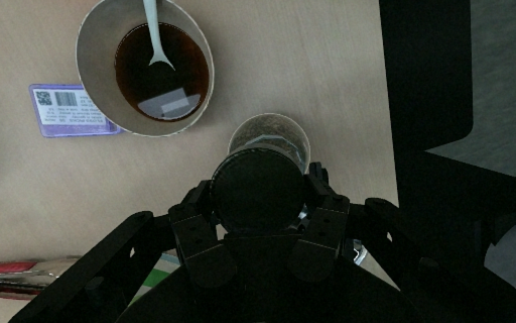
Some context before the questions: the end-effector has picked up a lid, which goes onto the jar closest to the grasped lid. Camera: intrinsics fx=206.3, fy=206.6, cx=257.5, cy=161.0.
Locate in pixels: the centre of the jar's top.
(269,172)
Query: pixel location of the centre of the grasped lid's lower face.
(258,186)
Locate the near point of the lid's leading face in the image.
(250,143)
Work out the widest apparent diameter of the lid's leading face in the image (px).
88 px
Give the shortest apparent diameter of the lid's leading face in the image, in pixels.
81 px
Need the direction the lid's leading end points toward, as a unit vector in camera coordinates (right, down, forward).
[-0.03, -0.28, 0.96]
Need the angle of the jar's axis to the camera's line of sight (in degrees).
20°
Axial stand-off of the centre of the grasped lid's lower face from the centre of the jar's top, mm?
Unclear from this far: about 6 to 25 mm. A closer look would help.
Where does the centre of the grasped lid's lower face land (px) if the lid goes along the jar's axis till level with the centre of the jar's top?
(258,176)
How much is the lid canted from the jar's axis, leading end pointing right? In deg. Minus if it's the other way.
0
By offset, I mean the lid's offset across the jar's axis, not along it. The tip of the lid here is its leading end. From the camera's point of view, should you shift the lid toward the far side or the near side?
The near side
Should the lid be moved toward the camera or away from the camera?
toward the camera
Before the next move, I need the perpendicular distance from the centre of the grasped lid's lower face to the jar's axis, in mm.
11 mm
